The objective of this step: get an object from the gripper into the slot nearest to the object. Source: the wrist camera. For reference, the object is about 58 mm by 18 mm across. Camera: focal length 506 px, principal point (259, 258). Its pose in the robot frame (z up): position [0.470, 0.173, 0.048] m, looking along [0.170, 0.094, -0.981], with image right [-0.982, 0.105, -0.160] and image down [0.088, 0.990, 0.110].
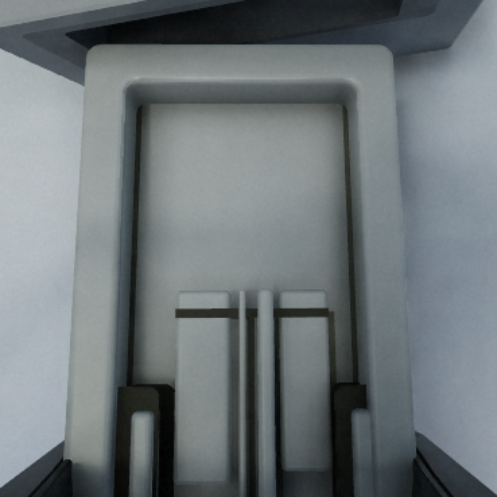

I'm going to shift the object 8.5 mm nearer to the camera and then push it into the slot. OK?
Not yet. Swing the object's tail end 5 degrees to the right and 15 degrees further from the camera, pivoting on its leading end. Twist it 11 degrees anticlockwise, as seen from its tail end. Then make that move, and guide it straight in.
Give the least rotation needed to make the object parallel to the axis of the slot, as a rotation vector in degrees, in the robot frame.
[-16, 0, 3]
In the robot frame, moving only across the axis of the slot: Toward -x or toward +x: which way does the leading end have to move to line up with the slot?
-x
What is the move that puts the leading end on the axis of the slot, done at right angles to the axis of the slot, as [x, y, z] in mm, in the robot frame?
[-1.7, 0.0, 8.4]
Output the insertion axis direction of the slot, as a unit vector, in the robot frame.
[0.00, -1.00, 0.00]
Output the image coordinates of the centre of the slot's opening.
(238, 24)
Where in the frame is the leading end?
(241, 67)
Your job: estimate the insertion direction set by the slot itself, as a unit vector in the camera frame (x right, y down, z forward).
[-0.11, -0.99, -0.09]
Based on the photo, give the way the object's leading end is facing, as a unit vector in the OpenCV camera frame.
[-0.01, -0.98, 0.17]
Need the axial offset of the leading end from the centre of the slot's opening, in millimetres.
5.5 mm
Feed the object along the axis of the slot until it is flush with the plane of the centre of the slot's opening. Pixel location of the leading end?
(238, 40)
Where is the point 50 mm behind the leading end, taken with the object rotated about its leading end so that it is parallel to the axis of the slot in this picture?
(266, 306)
